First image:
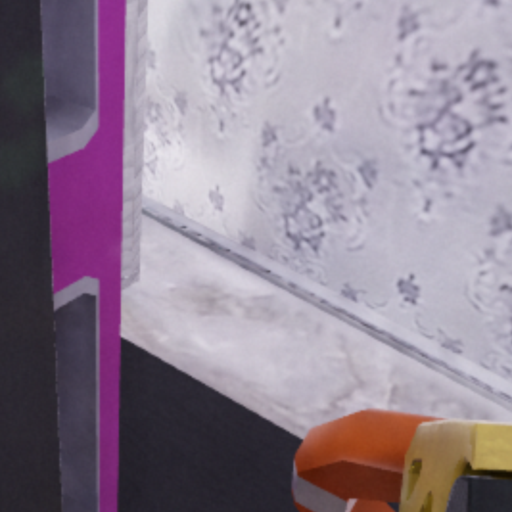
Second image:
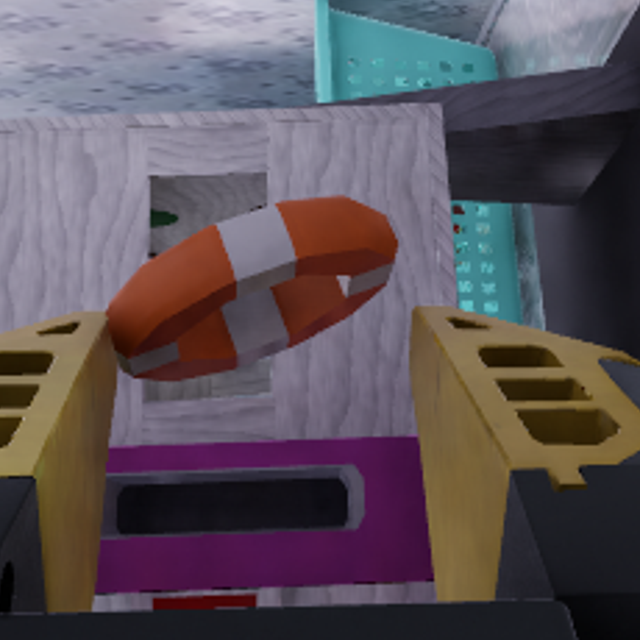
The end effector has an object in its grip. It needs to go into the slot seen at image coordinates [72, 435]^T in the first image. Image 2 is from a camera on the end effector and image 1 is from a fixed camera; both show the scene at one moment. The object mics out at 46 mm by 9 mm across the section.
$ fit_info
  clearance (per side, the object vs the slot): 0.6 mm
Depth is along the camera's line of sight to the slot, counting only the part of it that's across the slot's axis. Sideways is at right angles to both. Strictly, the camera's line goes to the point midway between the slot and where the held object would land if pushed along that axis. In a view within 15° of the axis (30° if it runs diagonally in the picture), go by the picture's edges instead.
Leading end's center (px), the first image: (300, 460)
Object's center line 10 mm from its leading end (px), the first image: (365, 493)
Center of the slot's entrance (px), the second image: (221, 501)
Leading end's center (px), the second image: (253, 336)
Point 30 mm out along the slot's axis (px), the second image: (207, 492)
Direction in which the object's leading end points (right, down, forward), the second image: [-0.05, 0.53, 0.85]
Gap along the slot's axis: 23.3 mm
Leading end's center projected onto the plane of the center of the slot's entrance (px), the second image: (260, 357)
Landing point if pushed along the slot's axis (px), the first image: (179, 390)
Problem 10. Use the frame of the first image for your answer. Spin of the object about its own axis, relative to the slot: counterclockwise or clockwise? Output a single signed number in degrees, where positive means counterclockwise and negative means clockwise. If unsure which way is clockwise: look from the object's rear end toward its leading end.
19
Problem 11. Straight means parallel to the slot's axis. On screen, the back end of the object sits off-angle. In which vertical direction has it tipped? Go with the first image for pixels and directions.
Up
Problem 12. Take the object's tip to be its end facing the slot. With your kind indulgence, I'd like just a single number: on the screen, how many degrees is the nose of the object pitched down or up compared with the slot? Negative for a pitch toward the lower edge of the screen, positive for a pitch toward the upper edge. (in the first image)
-3°
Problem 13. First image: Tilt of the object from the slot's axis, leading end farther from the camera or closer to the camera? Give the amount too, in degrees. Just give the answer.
Closer, 7 deg
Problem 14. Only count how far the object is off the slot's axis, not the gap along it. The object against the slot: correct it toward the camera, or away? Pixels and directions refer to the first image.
toward the camera
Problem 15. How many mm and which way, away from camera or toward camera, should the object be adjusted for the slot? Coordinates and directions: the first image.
21.9 mm toward the camera.
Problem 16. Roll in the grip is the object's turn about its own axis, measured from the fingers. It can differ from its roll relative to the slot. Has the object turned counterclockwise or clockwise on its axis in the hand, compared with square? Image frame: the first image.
Counterclockwise
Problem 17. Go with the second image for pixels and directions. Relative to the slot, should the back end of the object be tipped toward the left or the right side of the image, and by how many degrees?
Toward the left side, 3 degrees
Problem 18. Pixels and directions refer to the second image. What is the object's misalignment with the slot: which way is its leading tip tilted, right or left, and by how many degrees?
Left, 3 degrees
